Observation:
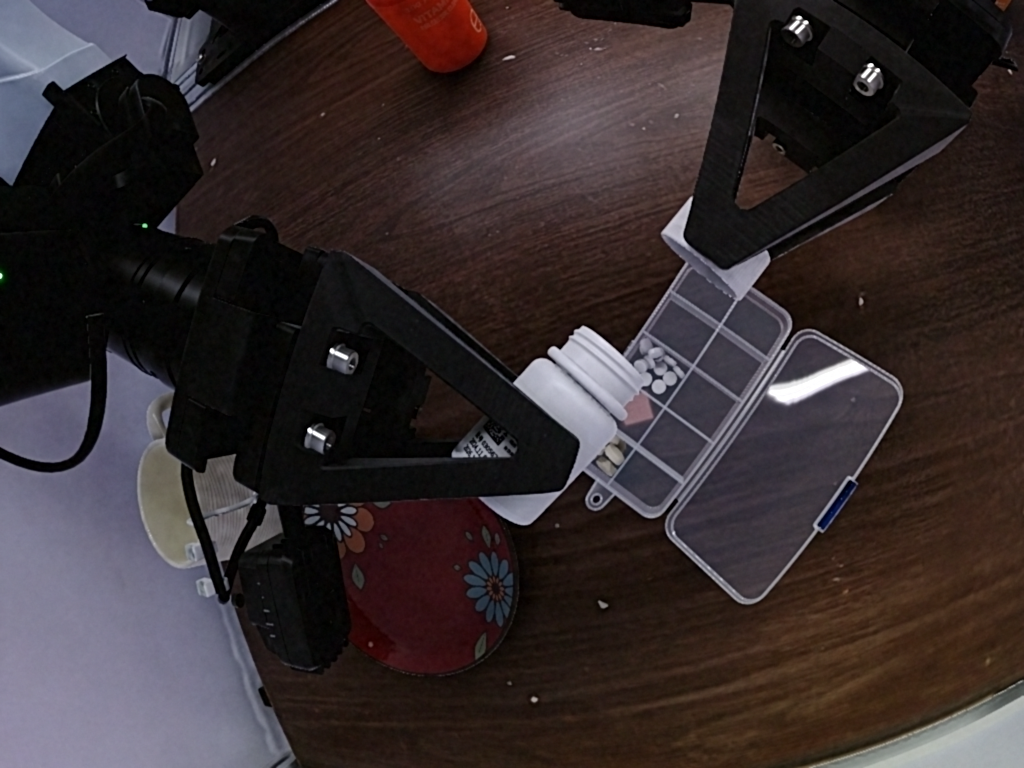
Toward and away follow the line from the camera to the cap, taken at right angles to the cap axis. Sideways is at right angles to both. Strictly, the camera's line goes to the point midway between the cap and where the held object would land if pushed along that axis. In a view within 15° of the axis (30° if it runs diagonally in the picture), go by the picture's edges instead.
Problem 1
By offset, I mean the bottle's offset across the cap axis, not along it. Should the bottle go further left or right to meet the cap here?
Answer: right

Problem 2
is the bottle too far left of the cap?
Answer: yes

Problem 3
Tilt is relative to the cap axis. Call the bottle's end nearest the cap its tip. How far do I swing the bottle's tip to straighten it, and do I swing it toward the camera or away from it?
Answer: 13°, toward the camera

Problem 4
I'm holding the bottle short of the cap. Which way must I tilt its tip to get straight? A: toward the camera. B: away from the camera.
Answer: A

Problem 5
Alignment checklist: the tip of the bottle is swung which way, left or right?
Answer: right
